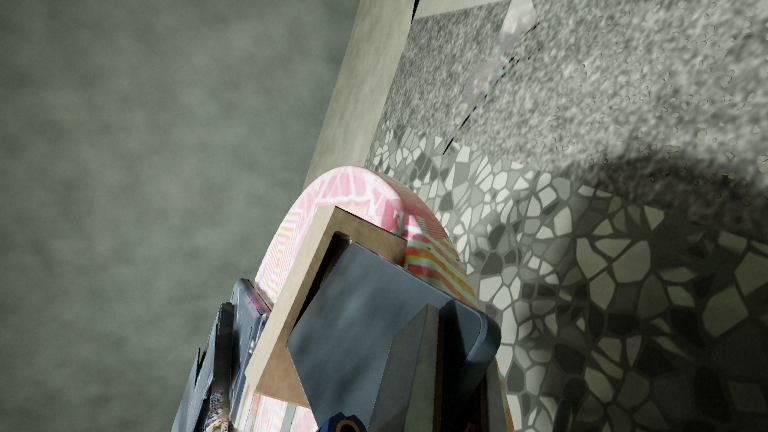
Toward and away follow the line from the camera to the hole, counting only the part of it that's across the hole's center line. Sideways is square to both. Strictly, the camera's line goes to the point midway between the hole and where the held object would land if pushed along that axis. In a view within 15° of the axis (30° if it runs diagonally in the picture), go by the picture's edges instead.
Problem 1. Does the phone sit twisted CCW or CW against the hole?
It sits twisted 8° CW.
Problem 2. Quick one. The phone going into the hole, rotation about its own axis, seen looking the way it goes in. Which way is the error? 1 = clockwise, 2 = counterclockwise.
1
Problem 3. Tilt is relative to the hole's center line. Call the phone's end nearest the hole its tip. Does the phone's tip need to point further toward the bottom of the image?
Yes
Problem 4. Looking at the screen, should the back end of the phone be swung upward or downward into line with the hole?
upward
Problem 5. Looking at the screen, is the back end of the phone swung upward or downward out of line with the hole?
downward
